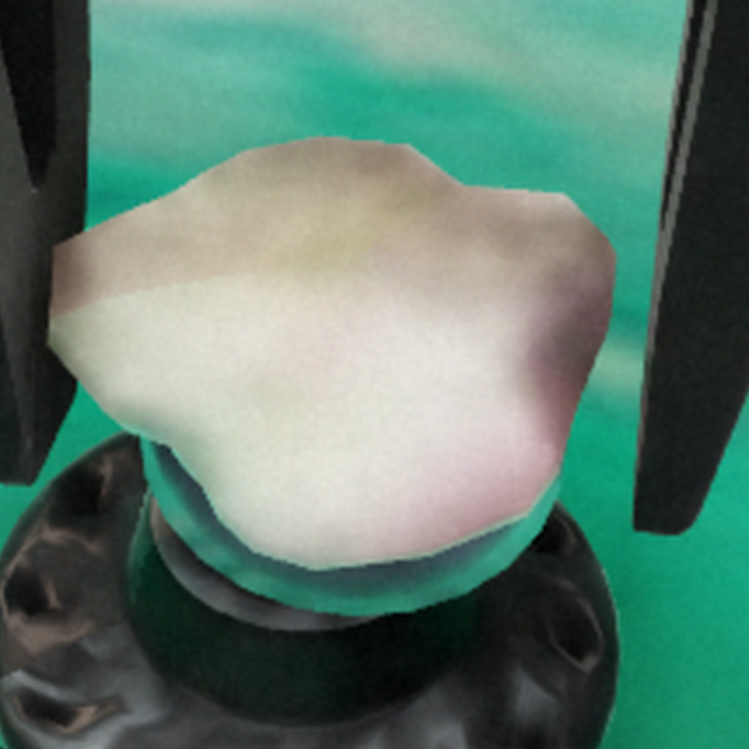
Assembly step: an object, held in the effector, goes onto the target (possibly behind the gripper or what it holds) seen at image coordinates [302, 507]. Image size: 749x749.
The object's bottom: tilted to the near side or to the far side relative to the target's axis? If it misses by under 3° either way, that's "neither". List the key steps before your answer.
Bottom at (355, 437)
10 mm back along its center line: (353, 325)
If it were straight, that would be at (354, 311)
The difference has a component of 13.3 px to the near side
At about 13.14 px/mm, that's 13.3 / 13.14 = 1.0 mm
Its top leans asin(1.0 / 10) = 6° that way, so its bottom points to the far side
Answer: Far side
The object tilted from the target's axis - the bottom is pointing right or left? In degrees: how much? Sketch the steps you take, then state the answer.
Bottom at (355, 437)
10 mm back along its center line: (353, 325)
If it were straight, that would be at (354, 311)
The difference has a component of 1.5 px left
At about 18.15 px/mm, that's 1.5 / 18.15 = 0.1 mm
Its top leans asin(0.1 / 10) = 1° that way, so its bottom points right
Answer: 1° right
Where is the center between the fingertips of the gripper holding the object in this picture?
(349, 467)
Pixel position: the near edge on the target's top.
(303, 629)
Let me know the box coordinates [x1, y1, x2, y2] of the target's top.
[146, 392, 456, 628]
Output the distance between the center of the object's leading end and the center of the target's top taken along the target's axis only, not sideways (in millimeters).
4.4
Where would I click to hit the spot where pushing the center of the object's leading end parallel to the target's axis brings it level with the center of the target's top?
(355, 487)
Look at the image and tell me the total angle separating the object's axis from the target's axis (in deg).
6
